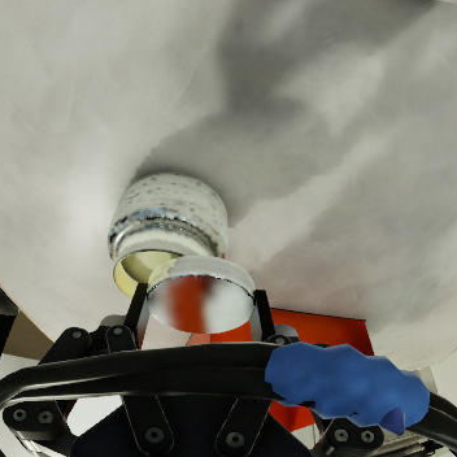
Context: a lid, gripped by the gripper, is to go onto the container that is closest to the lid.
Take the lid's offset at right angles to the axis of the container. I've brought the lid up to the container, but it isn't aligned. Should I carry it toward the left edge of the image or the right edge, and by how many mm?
The left edge, 24.1 mm

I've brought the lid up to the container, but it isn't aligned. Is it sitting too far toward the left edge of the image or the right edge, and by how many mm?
The right edge, 24.1 mm

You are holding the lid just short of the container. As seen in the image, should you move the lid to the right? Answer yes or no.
No
